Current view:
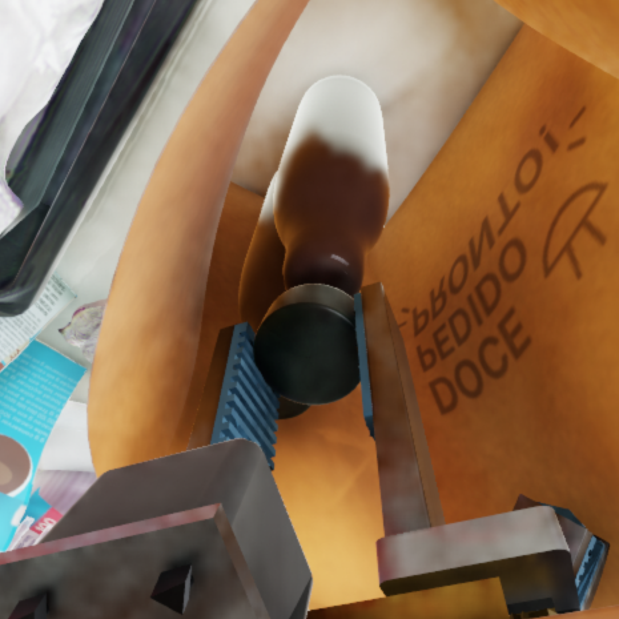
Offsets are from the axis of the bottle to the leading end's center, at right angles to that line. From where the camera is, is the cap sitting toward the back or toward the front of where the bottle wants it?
back
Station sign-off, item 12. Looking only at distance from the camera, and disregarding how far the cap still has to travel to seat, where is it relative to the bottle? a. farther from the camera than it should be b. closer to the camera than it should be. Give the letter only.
a
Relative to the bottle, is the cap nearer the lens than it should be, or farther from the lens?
Farther
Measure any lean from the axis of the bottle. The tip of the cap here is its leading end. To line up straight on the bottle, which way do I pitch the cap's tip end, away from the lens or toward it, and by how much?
Toward the lens, 13°
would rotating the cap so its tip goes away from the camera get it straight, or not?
no
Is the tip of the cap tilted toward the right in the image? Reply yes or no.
yes
